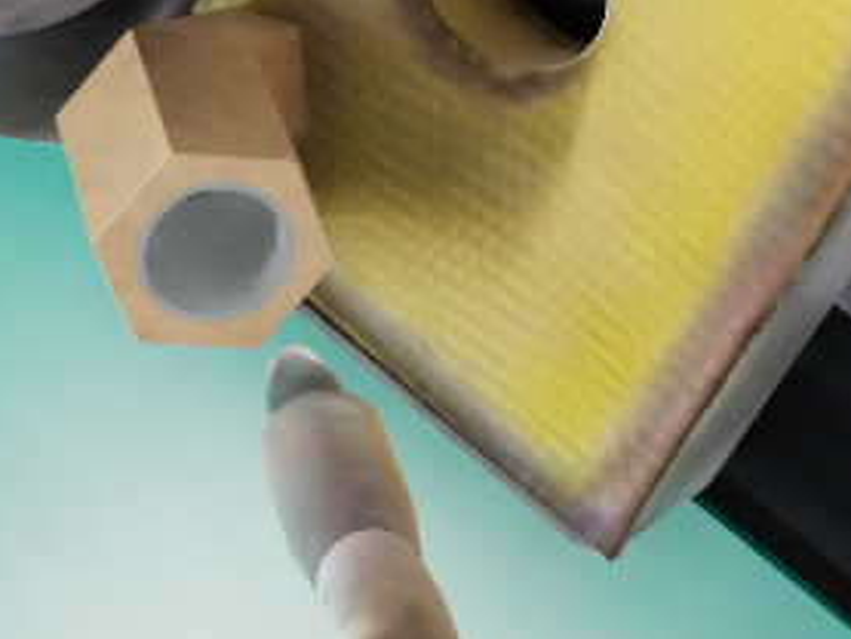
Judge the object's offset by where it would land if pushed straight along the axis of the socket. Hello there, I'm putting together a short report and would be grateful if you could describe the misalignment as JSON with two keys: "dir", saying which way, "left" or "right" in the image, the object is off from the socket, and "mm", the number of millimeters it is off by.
{"dir": "right", "mm": 3.1}
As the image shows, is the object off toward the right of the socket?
Yes
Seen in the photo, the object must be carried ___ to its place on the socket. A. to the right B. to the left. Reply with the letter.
B
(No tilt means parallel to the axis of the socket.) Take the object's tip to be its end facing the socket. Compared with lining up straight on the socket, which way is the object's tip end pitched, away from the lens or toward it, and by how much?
Away from the lens, 5°
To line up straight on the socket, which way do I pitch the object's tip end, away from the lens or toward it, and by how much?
Toward the lens, 5°
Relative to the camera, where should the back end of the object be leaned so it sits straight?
Away from the camera
